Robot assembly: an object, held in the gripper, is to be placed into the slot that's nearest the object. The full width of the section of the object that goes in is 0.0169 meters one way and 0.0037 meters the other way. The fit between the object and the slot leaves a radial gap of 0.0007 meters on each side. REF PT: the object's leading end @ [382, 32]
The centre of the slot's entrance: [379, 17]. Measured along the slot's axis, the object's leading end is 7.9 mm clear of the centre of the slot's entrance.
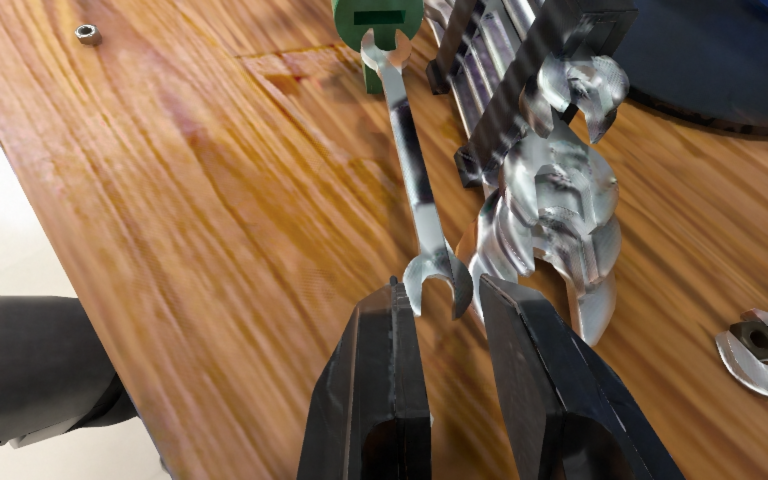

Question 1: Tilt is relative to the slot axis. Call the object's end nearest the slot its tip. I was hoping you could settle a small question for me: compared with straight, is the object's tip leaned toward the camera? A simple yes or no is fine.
Yes
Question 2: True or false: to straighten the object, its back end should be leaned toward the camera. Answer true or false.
true
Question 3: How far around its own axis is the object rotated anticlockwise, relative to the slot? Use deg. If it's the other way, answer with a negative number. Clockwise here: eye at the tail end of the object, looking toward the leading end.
-2
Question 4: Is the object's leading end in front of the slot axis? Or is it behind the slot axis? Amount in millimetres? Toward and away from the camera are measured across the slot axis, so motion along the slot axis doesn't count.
in front, 0.1 mm
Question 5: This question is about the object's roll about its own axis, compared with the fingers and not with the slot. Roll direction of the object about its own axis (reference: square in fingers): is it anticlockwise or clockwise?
clockwise
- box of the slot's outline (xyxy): [353, 10, 405, 25]
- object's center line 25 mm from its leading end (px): [395, 90]
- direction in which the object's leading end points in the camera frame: [-0.17, -0.92, 0.35]
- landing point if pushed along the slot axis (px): [379, 17]
